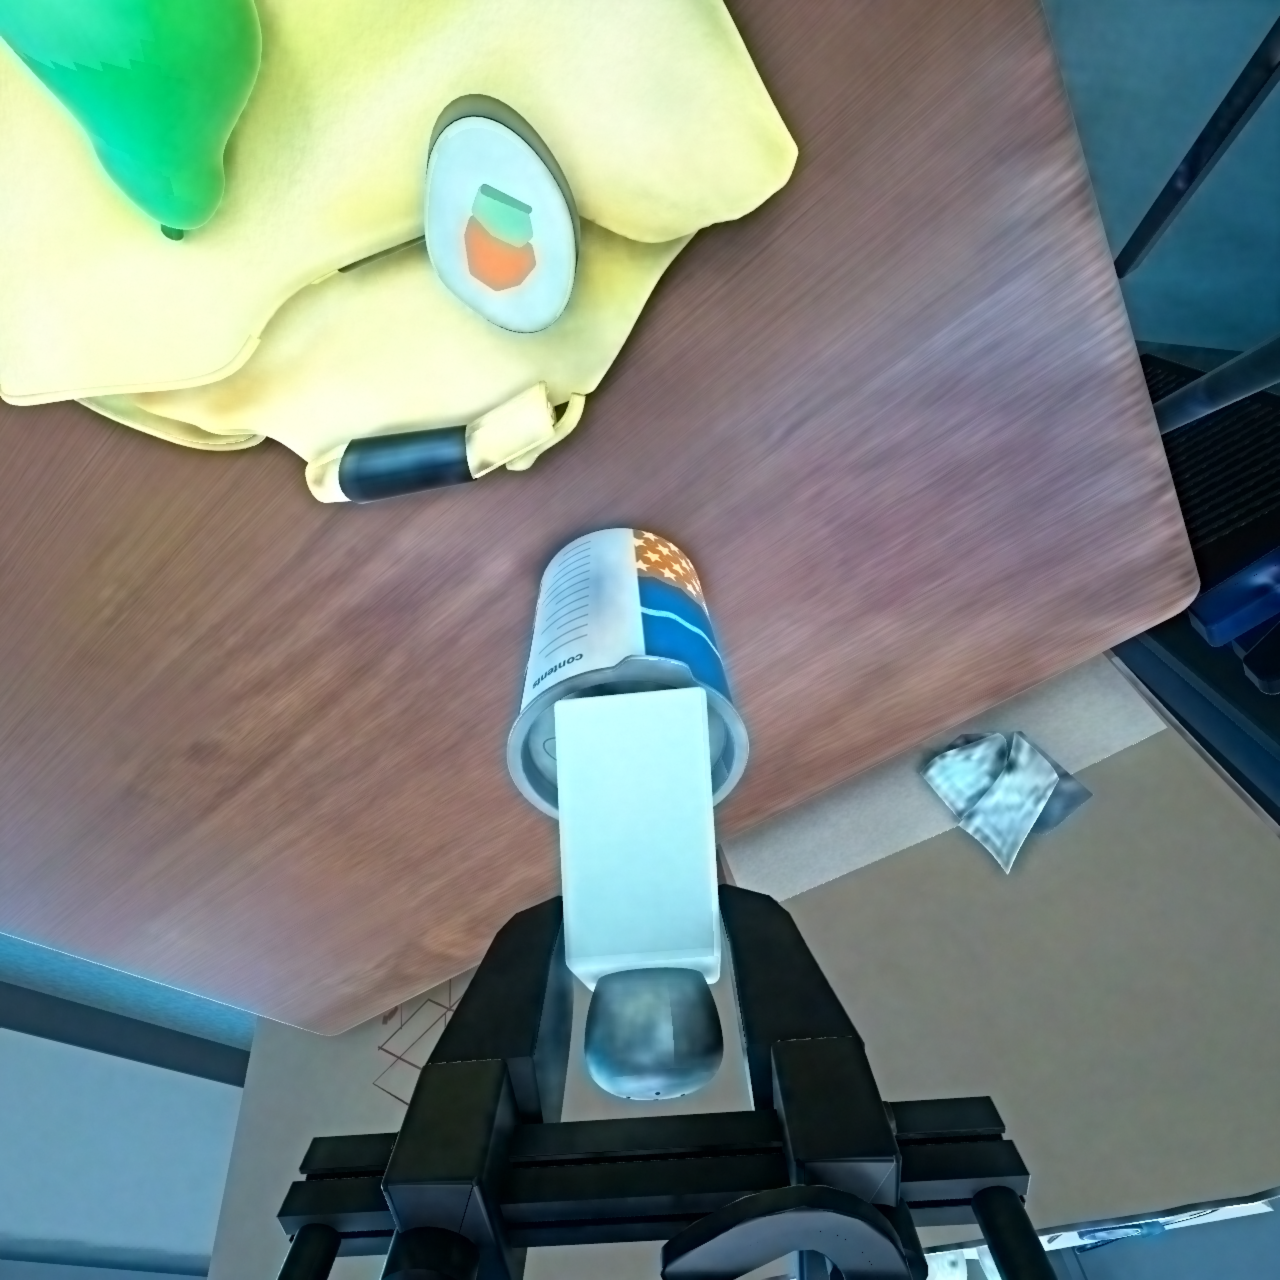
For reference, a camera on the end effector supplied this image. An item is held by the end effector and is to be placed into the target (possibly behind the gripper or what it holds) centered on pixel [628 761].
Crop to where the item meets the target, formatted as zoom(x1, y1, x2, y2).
zoom(360, 490, 1150, 1280)
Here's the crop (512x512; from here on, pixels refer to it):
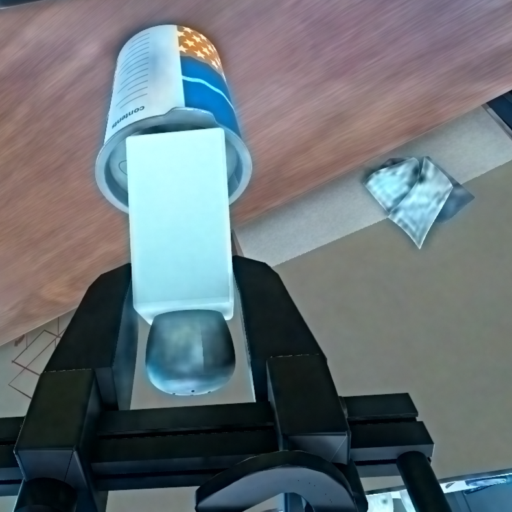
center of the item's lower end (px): [179, 155]
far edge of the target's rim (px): [176, 217]
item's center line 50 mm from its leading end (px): [186, 297]
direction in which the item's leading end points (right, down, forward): [-0.05, -0.78, 0.62]
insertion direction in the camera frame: [-0.04, -0.61, 0.79]
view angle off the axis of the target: 49 degrees
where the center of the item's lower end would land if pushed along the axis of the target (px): [178, 146]
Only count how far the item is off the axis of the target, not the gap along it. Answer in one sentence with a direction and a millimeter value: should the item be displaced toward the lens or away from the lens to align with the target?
It should be displaced 17 mm away from the lens.
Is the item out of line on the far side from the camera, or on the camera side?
On the camera side, 17 mm.
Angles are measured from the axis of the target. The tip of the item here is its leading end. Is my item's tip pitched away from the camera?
No.
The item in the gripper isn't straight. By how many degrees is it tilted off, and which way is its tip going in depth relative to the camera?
14°, tip toward the camera
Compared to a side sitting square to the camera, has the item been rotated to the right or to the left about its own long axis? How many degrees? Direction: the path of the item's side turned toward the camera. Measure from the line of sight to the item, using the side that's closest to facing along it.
left, 4 degrees
